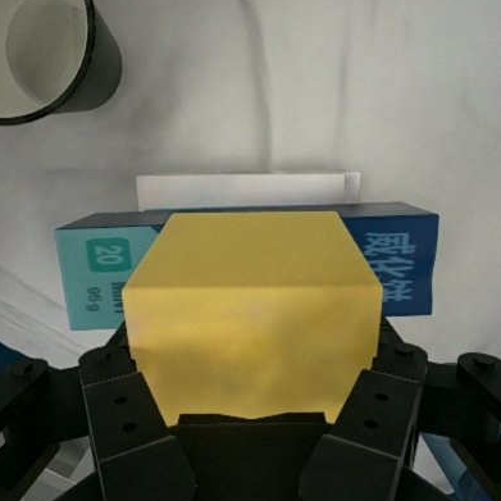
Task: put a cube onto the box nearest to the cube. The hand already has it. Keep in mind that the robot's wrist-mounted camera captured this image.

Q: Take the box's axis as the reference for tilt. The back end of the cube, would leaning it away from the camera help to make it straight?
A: No
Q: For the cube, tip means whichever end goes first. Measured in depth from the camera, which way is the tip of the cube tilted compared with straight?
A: Toward the camera
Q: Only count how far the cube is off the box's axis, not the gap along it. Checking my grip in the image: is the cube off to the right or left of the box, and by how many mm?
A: Right, 2.2 mm
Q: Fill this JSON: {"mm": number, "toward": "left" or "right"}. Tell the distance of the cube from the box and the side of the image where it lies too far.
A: {"mm": 2.2, "toward": "right"}
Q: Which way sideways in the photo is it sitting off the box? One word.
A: right
